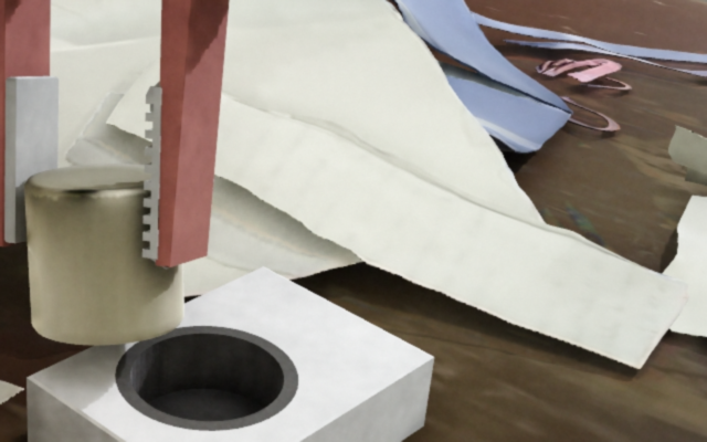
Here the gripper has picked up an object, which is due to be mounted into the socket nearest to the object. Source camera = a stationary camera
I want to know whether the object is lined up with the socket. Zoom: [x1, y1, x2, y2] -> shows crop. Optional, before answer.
[0, 2, 440, 442]
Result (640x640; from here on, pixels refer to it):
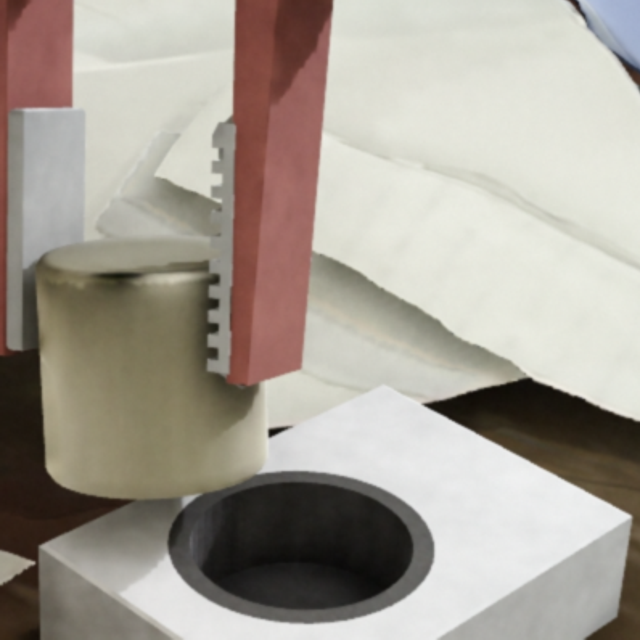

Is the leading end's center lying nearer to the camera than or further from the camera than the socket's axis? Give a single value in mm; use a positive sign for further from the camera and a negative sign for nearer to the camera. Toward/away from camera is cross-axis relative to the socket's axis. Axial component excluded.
8.7

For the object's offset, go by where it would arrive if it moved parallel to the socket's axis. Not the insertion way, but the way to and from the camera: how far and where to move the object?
8.7 mm closer to the camera

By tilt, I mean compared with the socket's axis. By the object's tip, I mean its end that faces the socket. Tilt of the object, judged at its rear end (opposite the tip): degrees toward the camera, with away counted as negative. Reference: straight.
-14.4°

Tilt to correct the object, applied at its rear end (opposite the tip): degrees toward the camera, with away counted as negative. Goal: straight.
14.4°

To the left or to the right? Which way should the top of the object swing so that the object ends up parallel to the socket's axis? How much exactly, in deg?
3.5° right

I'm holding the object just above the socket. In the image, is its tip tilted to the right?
Yes

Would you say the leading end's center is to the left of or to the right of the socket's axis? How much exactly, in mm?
25.2 mm left

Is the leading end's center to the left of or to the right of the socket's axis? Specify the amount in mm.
25.2 mm left

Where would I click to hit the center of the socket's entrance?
(302, 542)

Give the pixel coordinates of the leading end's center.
(158, 466)

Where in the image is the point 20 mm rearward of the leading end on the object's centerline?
(154, 355)

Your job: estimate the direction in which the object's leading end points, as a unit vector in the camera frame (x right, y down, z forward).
[-0.01, 0.97, 0.24]

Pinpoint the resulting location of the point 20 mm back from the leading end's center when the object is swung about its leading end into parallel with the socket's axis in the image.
(160, 366)

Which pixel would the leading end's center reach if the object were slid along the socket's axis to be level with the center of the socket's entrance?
(157, 511)
